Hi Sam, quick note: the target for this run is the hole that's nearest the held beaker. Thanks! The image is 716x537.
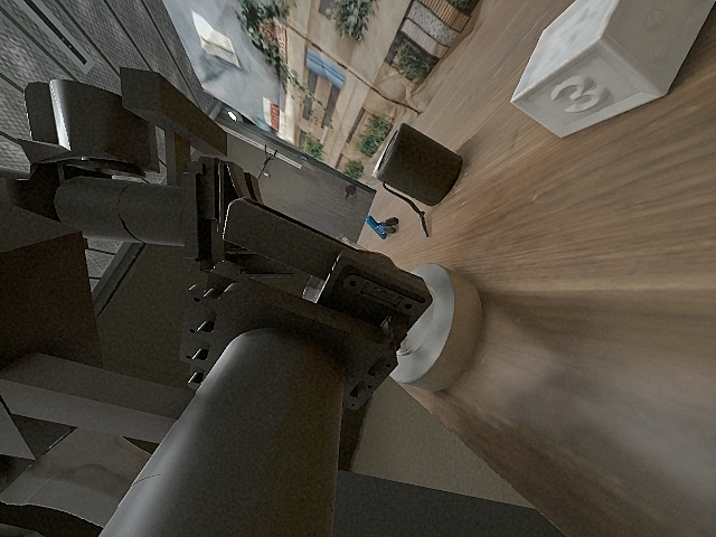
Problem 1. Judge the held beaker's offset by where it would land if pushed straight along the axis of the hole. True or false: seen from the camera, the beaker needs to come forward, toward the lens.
False
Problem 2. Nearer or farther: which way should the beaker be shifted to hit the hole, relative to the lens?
Farther
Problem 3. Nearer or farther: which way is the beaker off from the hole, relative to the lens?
Nearer
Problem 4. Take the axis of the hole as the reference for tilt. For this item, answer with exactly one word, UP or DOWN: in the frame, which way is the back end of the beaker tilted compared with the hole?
UP
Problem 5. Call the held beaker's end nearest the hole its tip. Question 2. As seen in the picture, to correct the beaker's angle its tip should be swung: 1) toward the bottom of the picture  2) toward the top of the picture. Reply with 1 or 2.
2
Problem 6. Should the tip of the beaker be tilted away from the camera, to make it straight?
Yes
